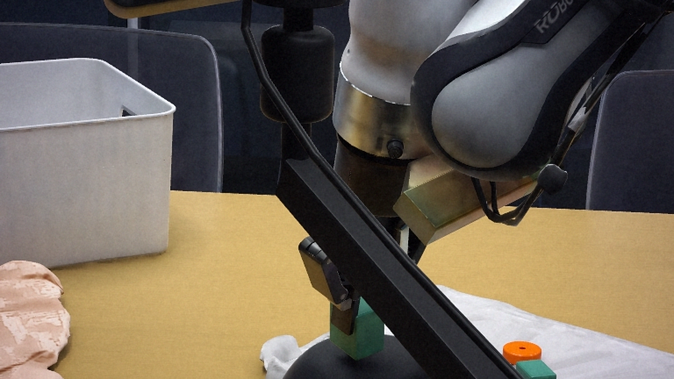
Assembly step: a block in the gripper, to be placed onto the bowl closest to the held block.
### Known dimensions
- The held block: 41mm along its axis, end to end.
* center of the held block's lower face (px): (356, 345)
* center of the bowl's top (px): (370, 353)
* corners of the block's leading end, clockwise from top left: (328, 341), (357, 330), (384, 350), (356, 361)
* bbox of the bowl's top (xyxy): [314, 332, 427, 376]
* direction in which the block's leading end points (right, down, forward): [-0.01, 0.89, 0.46]
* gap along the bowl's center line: 12.7 mm
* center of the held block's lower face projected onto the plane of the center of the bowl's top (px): (356, 360)
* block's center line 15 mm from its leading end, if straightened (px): (357, 328)

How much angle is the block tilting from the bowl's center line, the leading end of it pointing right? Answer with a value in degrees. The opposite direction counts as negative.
1

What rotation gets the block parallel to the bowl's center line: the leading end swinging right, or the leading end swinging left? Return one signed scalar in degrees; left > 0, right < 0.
1

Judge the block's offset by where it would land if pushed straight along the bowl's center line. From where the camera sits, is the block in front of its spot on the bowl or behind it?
in front

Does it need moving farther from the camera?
Yes.

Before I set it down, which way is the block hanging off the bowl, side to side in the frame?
Left

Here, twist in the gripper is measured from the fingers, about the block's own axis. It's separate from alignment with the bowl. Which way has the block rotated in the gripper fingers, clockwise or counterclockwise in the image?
Clockwise

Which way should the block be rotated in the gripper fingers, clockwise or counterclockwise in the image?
Counterclockwise

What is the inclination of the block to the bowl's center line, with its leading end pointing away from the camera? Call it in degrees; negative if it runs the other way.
10

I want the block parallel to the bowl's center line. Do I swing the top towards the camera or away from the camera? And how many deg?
10° away
